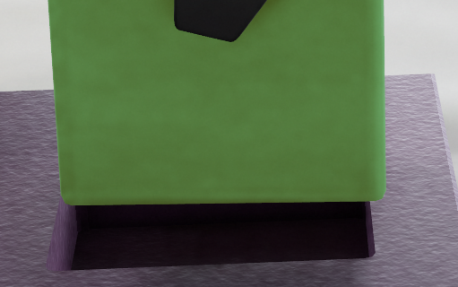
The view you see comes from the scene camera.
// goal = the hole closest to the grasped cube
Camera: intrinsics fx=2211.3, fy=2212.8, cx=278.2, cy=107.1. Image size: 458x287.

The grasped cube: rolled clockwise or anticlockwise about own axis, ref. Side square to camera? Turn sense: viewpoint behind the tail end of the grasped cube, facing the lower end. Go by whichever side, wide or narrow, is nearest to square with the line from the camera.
clockwise
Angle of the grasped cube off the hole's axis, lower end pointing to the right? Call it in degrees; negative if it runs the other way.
-1
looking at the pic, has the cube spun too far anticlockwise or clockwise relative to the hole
clockwise
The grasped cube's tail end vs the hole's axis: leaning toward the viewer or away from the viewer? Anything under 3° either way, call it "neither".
neither
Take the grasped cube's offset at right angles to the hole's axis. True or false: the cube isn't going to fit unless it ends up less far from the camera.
True
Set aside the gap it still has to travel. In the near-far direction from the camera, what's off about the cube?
It's too far from the camera.
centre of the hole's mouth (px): [213, 197]
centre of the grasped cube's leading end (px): [230, 147]
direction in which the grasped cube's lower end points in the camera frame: [0.03, 0.94, 0.35]
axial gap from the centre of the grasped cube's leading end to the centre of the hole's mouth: 10 mm
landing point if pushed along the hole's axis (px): [233, 193]
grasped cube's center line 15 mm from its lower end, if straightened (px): [226, 75]
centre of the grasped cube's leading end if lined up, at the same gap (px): [211, 151]
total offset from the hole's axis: 4 mm
